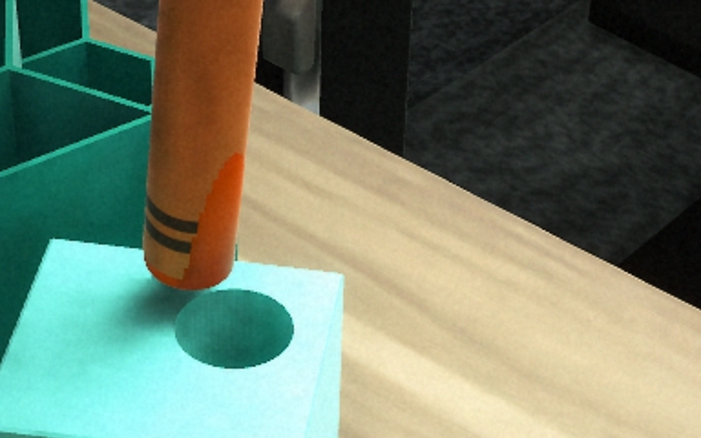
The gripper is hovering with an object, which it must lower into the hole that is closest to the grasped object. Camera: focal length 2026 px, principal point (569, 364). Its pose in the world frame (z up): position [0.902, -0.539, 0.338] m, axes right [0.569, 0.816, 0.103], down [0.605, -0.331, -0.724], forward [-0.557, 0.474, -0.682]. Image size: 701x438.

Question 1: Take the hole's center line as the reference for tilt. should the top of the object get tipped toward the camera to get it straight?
no
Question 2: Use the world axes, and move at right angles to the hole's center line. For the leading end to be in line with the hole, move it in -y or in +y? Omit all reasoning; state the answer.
+y
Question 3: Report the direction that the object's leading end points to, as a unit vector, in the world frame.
[-0.10, -0.05, -0.99]
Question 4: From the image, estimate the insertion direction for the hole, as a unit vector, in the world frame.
[0.00, 0.00, -1.00]
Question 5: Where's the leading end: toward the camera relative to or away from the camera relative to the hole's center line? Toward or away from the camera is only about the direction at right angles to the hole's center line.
away
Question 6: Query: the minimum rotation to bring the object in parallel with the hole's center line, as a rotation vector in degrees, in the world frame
[3, -6, 0]
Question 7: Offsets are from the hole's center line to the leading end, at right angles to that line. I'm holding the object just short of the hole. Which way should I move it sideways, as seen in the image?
Right.
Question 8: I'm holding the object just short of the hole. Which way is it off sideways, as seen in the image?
Left.
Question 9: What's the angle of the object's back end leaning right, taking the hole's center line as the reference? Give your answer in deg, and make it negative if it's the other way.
5
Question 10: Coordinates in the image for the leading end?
(188, 260)
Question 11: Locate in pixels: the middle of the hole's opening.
(234, 328)
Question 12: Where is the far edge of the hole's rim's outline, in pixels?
(233, 288)
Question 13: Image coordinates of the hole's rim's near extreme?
(235, 369)
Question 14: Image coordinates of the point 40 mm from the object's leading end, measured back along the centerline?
(206, 67)
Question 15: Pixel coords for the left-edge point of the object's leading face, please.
(143, 258)
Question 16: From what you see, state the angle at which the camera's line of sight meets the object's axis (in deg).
46°
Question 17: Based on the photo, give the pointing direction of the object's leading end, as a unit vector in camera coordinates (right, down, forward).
[-0.20, 0.68, 0.71]
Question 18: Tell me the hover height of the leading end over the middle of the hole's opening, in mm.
7.6 mm
